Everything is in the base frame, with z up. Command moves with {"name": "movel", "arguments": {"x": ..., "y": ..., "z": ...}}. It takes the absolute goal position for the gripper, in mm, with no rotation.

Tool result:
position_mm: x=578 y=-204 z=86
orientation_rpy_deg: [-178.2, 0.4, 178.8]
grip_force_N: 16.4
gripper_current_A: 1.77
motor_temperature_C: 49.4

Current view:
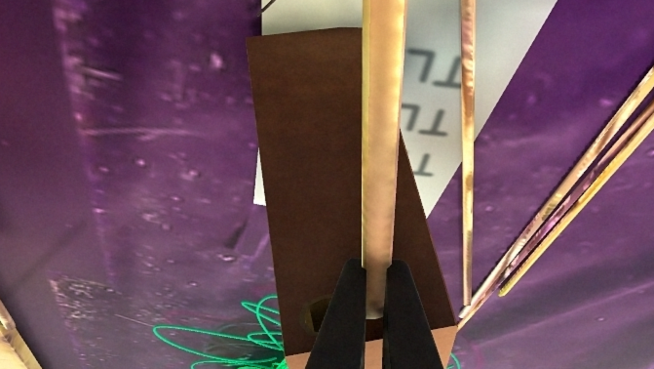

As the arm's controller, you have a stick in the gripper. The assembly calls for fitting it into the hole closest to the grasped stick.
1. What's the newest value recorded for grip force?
16.4 N
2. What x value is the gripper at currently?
578
